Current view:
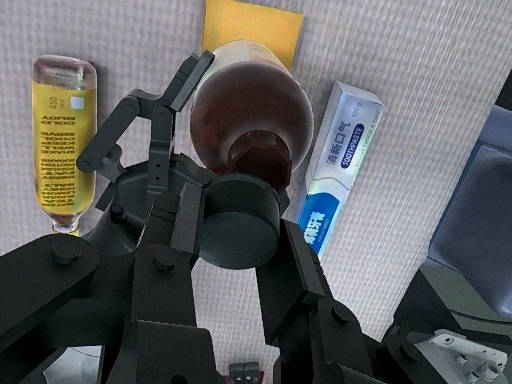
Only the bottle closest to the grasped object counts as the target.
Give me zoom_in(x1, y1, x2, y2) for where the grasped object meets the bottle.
zoom_in(130, 110, 290, 270)
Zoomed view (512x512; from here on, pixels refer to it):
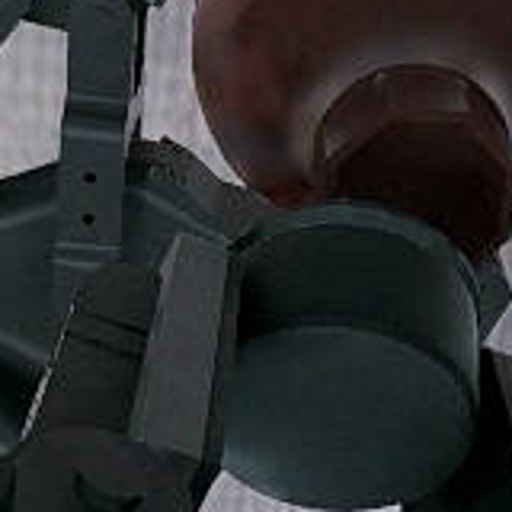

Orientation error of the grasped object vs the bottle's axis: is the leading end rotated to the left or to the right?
right

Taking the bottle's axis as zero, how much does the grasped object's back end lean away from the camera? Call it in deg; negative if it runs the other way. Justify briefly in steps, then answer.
Leading end at (346, 306)
10 mm back along its center line: (339, 371)
If it were straight, that would be at (349, 355)
The difference has a component of 16.8 px further from the camera
At about 8.15 px/mm, that's 16.8 / 8.15 = 2.1 mm
Its back end leans asin(2.1 / 10) = 12° that way, so its leading end points nearer to the camera
Final answer: +12

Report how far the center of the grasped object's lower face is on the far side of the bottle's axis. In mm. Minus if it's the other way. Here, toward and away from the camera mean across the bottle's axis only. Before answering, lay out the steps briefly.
Leading end at (346, 306), bottle at (420, 199)
Gap along the axis ≈ 10.2 mm
Pushed straight on, it lands at (343, 262)
Its miss has a component of 51.5 px further from the camera
Scale that way ≈ 7.65 px/mm
Offset = 51.5 / 7.65 = 6.7 mm
Final answer: +6.7
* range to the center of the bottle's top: 13.5 cm
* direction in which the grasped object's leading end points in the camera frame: [0.04, -0.65, 0.75]
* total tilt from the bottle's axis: 14 deg
